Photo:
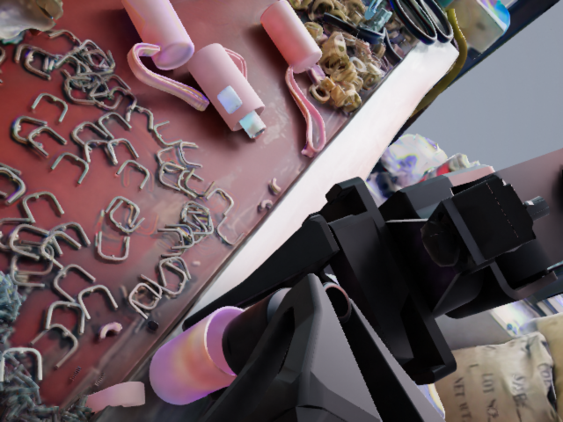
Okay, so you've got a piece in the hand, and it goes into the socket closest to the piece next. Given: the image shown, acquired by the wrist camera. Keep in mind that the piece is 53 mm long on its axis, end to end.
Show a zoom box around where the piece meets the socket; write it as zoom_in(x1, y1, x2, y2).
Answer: zoom_in(120, 192, 350, 422)
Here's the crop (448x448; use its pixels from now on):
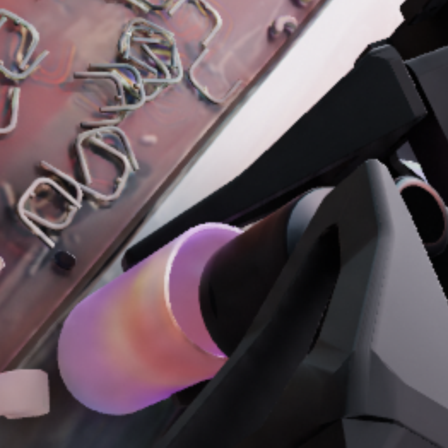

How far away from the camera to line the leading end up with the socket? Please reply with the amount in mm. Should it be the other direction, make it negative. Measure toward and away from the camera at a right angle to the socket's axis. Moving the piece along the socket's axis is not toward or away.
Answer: 3.4

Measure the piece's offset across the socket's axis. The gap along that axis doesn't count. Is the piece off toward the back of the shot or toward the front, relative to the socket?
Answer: Toward the front

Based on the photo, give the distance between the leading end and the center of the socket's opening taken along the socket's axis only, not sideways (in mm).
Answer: 12.3 mm

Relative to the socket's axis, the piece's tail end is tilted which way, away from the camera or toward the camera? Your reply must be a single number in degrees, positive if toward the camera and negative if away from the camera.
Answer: -2

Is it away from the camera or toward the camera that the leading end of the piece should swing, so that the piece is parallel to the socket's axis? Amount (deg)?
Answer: away, 2°

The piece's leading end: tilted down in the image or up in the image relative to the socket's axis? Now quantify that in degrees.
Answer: down, 1°

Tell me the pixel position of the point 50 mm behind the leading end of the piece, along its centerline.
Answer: (410, 219)

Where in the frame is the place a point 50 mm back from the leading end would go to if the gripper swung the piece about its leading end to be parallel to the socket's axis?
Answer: (407, 227)

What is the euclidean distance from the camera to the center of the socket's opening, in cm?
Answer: 22.1 cm

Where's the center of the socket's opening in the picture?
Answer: (226, 291)

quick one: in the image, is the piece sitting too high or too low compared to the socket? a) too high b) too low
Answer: b

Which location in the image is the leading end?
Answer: (254, 304)

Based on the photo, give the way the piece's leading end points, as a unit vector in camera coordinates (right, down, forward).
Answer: [-0.58, 0.47, 0.67]
